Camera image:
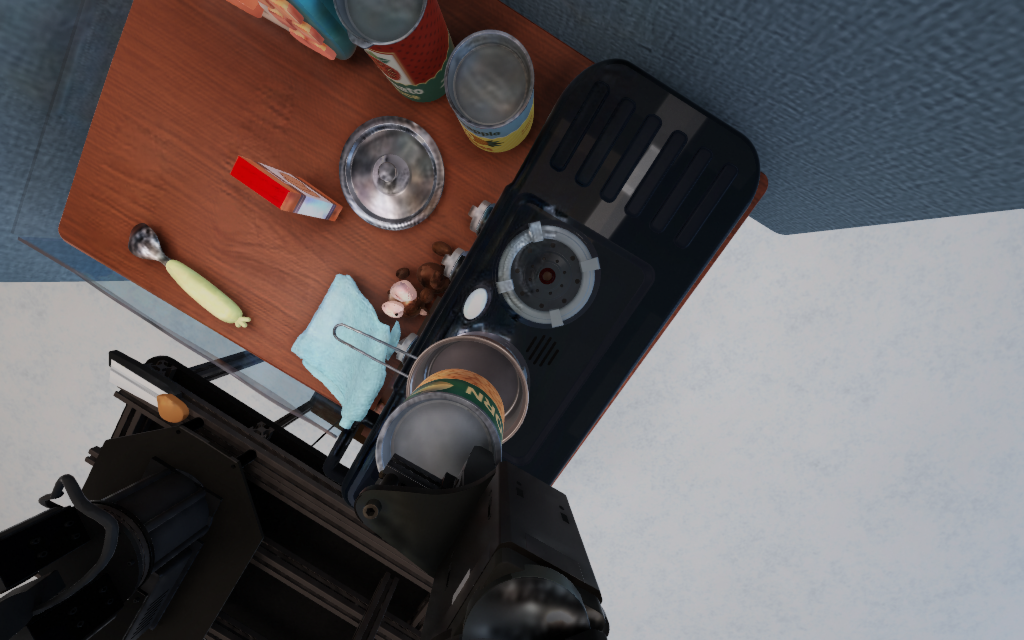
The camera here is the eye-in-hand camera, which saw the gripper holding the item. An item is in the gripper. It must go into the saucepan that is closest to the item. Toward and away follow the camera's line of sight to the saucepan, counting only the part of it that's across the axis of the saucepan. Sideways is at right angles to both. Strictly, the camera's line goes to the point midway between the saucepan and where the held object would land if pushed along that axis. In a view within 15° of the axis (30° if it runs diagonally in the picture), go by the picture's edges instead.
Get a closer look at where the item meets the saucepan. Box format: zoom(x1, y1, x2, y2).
zoom(330, 270, 570, 510)
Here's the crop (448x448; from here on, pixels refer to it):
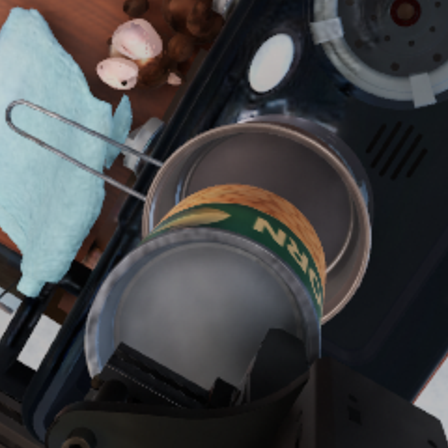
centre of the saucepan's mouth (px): (254, 236)
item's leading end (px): (236, 270)
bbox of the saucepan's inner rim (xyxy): [149, 132, 362, 335]
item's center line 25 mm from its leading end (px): (223, 299)
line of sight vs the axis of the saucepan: 25 degrees
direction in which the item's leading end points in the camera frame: [0.01, -0.10, 0.99]
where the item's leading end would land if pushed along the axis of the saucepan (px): (254, 236)

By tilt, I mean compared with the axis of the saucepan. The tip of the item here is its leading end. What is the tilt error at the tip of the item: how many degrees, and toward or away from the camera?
5° away from the camera

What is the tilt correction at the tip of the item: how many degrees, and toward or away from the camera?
5° toward the camera
